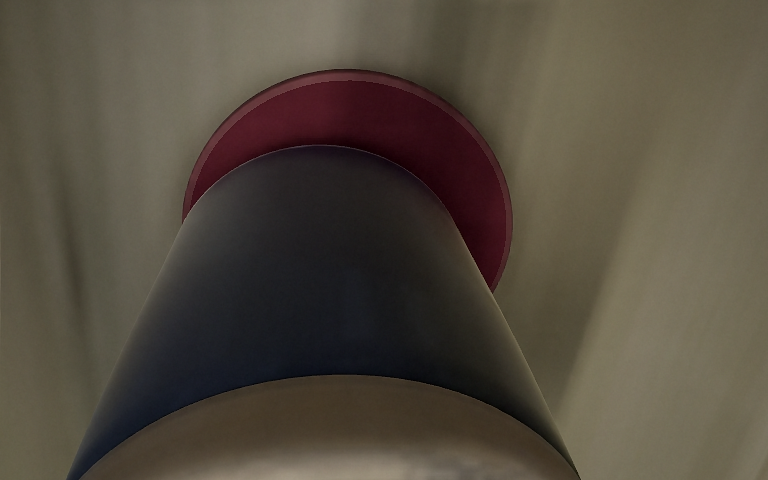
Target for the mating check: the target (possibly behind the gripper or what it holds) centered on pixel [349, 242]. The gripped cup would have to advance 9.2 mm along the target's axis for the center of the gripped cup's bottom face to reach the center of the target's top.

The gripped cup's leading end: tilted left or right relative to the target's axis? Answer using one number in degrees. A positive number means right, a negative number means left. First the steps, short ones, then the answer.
Leading end at [321, 288]
50 mm back along its center line: [323, 415]
If it were straight, that would be at [318, 418]
The difference has a component of 5.4 px right
At about 5.08 px/mm, that's 5.4 / 5.08 = 1.1 mm
Its back end leans asin(1.1 / 50) = 1° that way, so its leading end points left
Answer: -1
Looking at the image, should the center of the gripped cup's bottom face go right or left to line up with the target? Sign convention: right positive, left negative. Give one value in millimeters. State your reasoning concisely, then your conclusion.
Leading end at [321, 288], target at [349, 242]
Gap along the axis ≈ 9.2 mm
Pushed straight on, it lands at [322, 272]
Its miss has a component of 27.8 px left
Scale that way ≈ 3.56 px/mm
Offset = 27.8 / 3.56 = 7.8 mm
Answer: 7.8
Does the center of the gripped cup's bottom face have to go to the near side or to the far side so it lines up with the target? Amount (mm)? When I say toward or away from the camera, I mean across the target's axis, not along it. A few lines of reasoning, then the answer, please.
Leading end at [321, 288], target at [349, 242]
Gap along the axis ≈ 9.2 mm
Pushed straight on, it lands at [322, 272]
Its miss has a component of 29.0 px to the far side
Scale that way ≈ 3.14 px/mm
Offset = 29.0 / 3.14 = 9.2 mm
Answer: near side, 9.2 mm
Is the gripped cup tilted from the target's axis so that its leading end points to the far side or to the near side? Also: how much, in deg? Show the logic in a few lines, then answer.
If it were straight, the gripped cup would be seen about 31° from end-on
It's seen about 30° from end-on
Its back end leans 31 - 30 = 1° to the near side, so its leading end points to the far side
Answer: far side, 1 deg
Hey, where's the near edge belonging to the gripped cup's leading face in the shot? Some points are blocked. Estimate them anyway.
[317, 143]
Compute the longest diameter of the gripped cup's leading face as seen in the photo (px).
296 px
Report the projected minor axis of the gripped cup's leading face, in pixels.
262 px
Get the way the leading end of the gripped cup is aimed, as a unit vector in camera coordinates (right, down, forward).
[-0.10, -0.43, 0.90]
